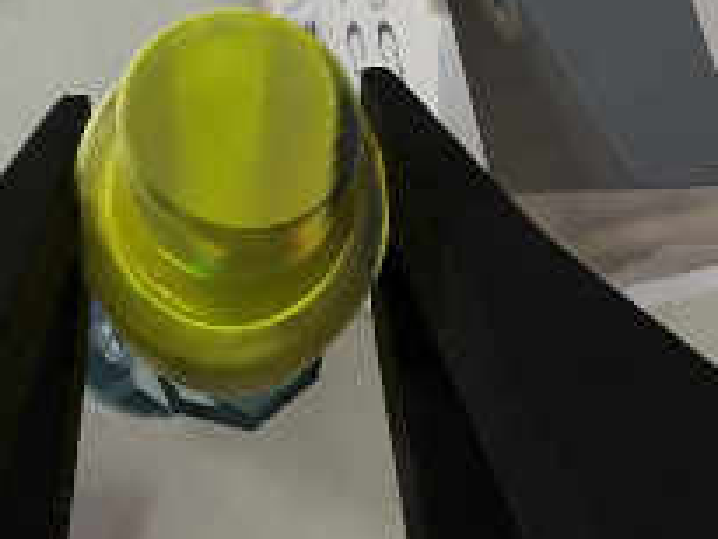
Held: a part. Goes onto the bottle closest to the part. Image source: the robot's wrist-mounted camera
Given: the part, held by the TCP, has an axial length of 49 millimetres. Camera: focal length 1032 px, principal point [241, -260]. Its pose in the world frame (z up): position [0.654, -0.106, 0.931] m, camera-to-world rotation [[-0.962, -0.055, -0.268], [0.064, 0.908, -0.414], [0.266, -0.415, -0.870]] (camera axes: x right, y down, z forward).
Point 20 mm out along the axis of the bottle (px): [291, 323]
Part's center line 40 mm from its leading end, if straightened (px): [362, 239]
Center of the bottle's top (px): [237, 310]
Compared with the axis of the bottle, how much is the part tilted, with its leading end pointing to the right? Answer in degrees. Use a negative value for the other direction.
13
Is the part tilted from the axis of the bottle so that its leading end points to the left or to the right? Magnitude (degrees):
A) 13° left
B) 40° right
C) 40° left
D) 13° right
D
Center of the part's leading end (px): [224, 237]
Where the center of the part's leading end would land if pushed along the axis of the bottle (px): [201, 237]
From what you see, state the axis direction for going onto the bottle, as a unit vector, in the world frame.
[0.00, 0.00, -1.00]
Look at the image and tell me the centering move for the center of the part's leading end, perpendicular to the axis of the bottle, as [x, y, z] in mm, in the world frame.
[-3.8, 7.8, 0.0]
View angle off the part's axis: 9°
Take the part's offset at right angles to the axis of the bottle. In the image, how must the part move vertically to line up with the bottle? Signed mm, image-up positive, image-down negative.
-7.5 mm
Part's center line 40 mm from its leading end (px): [235, 148]
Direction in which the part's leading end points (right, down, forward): [-0.03, 0.56, 0.83]
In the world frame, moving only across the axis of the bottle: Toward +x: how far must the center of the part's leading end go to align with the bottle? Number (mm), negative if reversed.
-3.8
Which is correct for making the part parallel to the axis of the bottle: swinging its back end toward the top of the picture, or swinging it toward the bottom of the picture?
Down
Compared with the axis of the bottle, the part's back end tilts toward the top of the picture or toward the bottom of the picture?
Up
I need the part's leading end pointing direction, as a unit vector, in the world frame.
[-0.22, 0.17, -0.96]
